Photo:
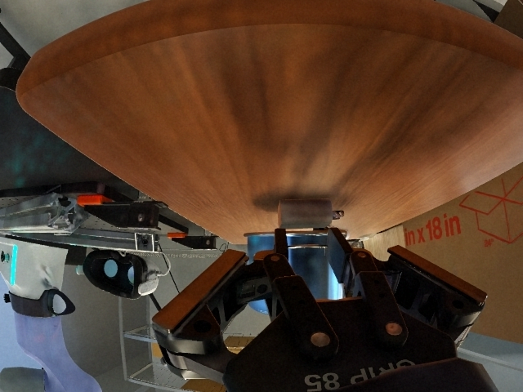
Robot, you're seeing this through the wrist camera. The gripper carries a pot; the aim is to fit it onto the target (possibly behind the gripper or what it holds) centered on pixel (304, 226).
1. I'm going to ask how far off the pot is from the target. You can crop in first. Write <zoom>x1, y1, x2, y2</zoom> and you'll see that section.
<zoom>200, 160, 360, 320</zoom>
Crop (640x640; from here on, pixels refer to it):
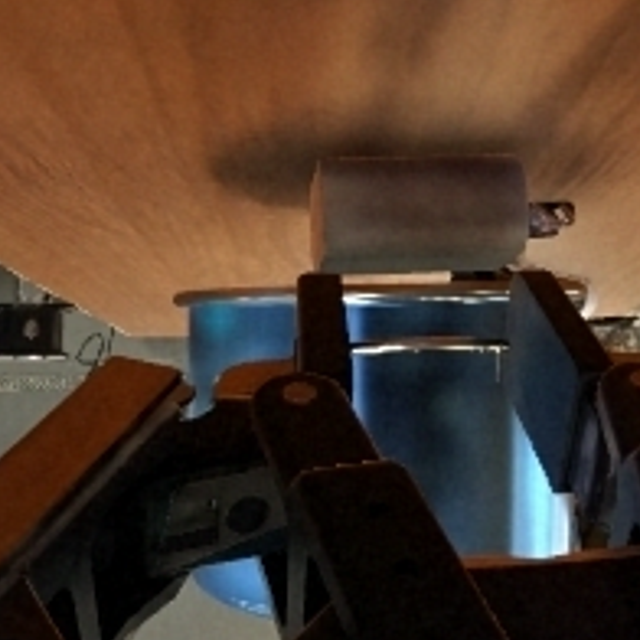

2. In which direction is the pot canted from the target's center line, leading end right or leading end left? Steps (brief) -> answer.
Leading end at [380, 291]
30 mm back along its center line: [381, 419]
If it were straight, that would be at [385, 419]
The difference has a component of 4.4 px left
At about 4.31 px/mm, that's 4.4 / 4.31 = 1.0 mm
Its back end leans asin(1.0 / 30) = 2° that way, so its leading end points right
Answer: right

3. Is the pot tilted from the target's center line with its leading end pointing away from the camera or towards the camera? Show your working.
If it were straight, the pot would be seen about 82° from end-on
It's seen about 88° from end-on
Its back end leans 88 - 82 = 6° away from the camera, so its leading end points towards the camera
Answer: towards

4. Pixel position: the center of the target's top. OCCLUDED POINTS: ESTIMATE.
[415, 266]

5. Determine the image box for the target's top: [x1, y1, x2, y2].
[311, 251, 529, 279]

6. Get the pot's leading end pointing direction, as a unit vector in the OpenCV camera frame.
[0.00, -0.98, 0.19]

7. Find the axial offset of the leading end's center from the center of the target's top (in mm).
5.9

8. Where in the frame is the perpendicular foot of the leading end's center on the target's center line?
[417, 290]

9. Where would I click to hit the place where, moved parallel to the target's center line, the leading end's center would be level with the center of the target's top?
[378, 267]
